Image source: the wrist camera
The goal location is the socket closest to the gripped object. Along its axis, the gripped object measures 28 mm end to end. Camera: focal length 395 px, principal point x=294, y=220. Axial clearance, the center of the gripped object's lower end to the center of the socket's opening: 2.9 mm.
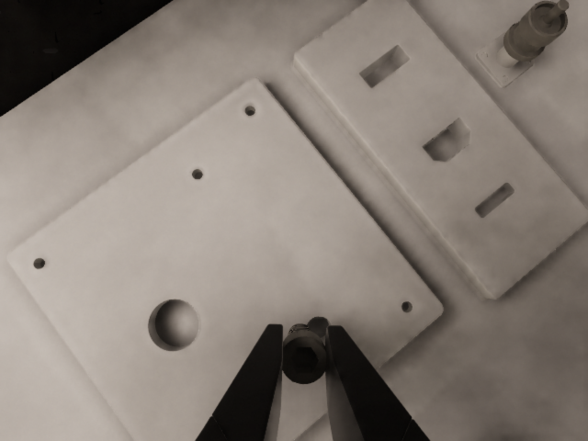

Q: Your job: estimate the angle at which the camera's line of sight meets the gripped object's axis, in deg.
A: 13.3
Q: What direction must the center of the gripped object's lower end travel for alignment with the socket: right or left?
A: Right
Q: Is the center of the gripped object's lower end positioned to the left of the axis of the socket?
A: Yes
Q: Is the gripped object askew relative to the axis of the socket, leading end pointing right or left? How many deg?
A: 0.4 degrees right
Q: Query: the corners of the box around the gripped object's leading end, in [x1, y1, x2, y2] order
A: [287, 323, 311, 347]
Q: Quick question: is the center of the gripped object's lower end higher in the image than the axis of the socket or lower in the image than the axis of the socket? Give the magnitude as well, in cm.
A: 0.1 cm lower
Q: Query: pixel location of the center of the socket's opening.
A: x=319, y=329
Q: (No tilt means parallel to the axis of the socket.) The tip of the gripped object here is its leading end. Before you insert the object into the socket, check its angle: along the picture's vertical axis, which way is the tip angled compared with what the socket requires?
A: Up
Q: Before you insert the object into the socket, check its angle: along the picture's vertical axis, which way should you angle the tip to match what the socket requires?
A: Down
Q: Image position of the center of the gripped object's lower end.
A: x=299, y=335
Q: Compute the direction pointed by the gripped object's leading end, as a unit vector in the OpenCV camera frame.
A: [-0.03, 0.05, 1.00]
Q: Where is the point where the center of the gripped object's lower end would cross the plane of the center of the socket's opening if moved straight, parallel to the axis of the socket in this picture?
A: x=299, y=333
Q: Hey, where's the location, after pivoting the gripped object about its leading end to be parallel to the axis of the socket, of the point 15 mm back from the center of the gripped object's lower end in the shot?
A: x=302, y=343
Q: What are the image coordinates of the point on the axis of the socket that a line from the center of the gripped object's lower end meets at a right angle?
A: x=320, y=331
